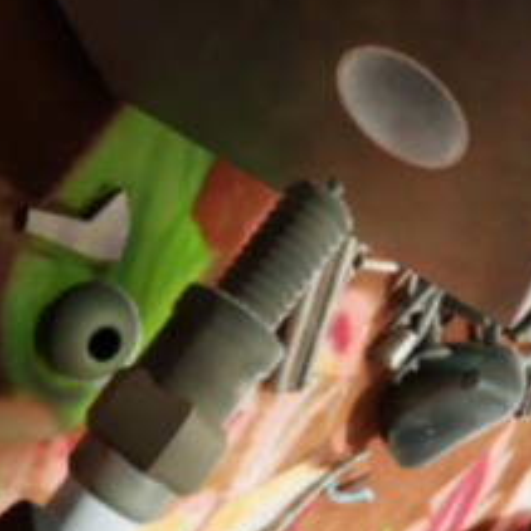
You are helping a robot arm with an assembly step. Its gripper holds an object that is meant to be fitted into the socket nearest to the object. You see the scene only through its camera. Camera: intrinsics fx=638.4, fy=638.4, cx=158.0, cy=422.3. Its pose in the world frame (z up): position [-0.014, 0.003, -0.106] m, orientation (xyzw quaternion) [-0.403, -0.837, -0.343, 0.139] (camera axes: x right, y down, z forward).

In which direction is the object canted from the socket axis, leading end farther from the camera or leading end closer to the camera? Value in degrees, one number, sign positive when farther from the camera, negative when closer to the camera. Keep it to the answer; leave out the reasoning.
3
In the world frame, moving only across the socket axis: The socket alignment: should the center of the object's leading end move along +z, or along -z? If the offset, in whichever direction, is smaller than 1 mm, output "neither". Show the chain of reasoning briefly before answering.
Move right ≈ 0.2 mm, along [0.00, 0.74, 0.67]
Move farther from the camera ≈ -5.5 mm, along [0.00, 0.67, -0.74]
z: 0.2 × 0.67 + -5.5 × -0.74 = 4.2 mm
=> +z
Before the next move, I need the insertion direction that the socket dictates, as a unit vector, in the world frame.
[-1.00, 0.00, 0.00]
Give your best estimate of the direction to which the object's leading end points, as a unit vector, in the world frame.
[-1.00, -0.01, -0.07]
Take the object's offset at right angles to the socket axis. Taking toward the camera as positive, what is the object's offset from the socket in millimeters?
-5.5 mm
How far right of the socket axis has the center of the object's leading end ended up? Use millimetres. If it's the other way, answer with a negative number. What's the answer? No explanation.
-0.2
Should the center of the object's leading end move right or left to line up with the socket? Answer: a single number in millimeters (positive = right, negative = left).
0.2
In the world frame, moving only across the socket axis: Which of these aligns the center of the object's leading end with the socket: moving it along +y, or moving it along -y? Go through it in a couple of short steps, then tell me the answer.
Move right ≈ 0.2 mm, along [0.00, 0.74, 0.67]
Move farther from the camera ≈ -5.5 mm, along [0.00, 0.67, -0.74]
y: 0.2 × 0.74 + -5.5 × 0.67 = -3.5 mm
=> -y
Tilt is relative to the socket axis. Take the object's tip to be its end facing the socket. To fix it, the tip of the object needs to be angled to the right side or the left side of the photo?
It needs to be angled to the right side.
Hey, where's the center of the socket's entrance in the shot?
(398, 111)
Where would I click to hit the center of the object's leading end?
(337, 183)
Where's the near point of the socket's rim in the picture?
(427, 76)
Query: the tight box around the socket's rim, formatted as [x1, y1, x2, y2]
[341, 52, 461, 163]
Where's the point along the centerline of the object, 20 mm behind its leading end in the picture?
(238, 318)
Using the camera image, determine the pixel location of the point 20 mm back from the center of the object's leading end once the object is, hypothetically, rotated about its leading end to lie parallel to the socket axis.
(230, 313)
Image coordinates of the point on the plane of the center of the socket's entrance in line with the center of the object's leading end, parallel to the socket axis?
(380, 130)
